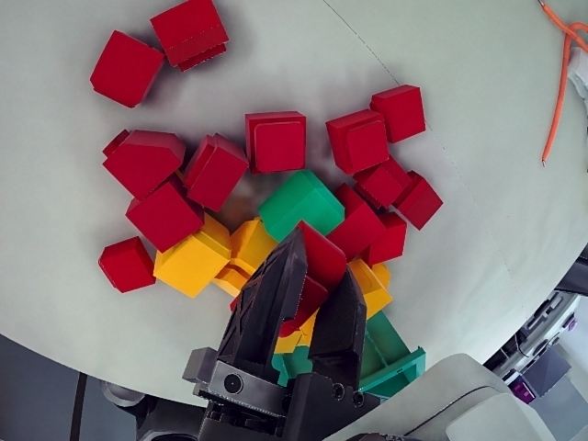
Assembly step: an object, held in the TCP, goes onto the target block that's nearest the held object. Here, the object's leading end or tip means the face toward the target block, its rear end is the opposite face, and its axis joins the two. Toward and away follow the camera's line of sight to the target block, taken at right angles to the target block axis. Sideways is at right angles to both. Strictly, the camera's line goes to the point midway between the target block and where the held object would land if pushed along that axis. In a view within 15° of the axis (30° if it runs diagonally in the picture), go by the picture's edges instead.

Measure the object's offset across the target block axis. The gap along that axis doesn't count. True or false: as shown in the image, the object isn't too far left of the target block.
False
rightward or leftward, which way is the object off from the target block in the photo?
leftward
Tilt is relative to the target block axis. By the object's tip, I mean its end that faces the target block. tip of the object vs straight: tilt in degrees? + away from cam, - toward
+13°
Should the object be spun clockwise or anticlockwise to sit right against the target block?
clockwise
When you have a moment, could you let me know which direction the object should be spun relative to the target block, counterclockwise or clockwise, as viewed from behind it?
Clockwise
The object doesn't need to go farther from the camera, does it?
No, it doesn't.
